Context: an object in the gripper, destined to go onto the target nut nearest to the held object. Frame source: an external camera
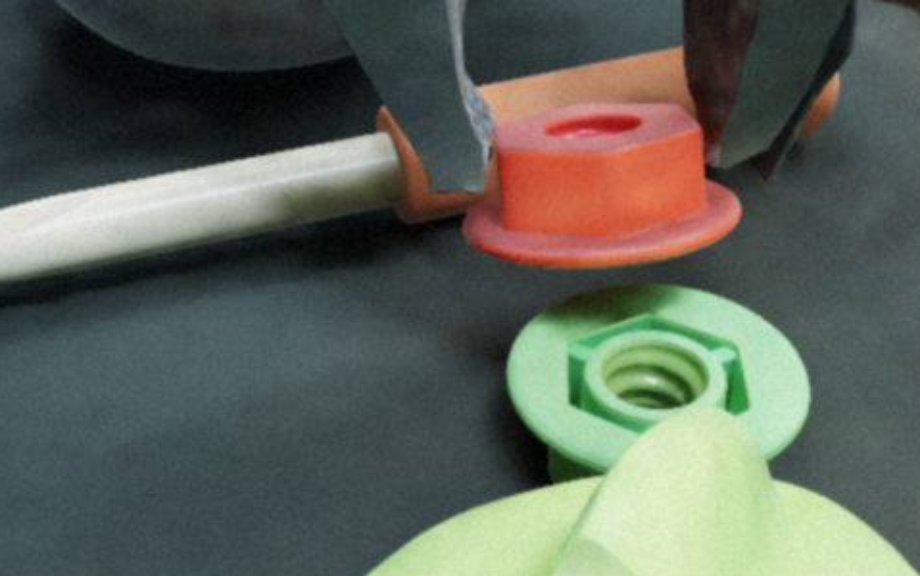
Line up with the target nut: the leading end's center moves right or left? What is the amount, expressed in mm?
Right, 7.5 mm
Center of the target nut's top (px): x=654, y=365
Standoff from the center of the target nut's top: 7.9 mm
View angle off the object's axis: 72.3 degrees
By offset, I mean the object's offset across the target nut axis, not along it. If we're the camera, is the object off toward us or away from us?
away from us
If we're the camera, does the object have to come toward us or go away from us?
toward us
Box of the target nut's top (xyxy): [507, 279, 810, 472]
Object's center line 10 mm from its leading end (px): x=593, y=148
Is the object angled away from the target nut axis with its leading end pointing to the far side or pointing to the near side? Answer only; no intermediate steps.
Near side
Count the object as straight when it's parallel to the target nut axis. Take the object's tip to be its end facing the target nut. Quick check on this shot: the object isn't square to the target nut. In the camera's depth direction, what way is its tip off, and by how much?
Toward the camera, 14.9°
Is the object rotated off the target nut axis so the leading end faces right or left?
Right
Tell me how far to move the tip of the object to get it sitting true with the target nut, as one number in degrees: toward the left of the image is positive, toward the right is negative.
6.0°
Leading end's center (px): x=599, y=224
